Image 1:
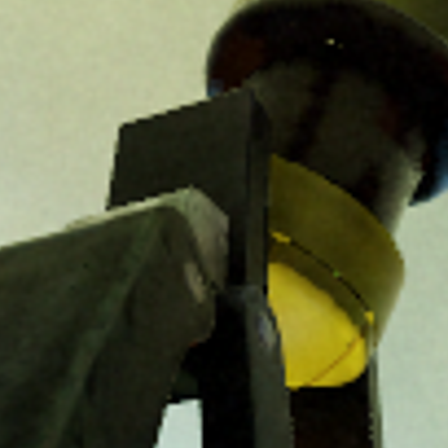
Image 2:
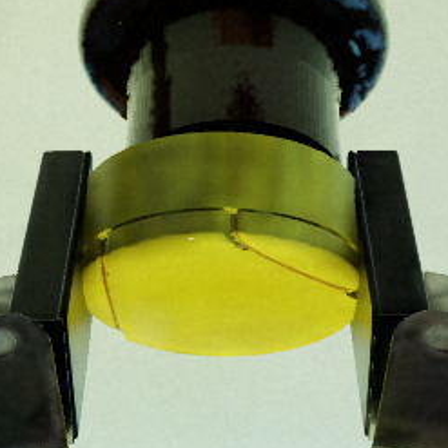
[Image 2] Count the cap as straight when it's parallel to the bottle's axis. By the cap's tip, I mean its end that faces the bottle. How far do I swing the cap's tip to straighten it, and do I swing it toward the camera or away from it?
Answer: 6°, away from the camera
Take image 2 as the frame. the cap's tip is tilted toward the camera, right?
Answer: yes
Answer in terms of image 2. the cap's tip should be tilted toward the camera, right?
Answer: no
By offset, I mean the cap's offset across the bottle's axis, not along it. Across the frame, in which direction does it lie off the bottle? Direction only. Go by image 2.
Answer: left
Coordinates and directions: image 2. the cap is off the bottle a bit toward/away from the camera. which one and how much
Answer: toward, 1 mm
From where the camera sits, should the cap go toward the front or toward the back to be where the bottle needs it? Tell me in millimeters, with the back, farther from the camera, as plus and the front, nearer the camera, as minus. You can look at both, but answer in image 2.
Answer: +1 mm
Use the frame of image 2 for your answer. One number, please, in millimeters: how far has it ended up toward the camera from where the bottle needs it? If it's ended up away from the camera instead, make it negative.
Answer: +1 mm
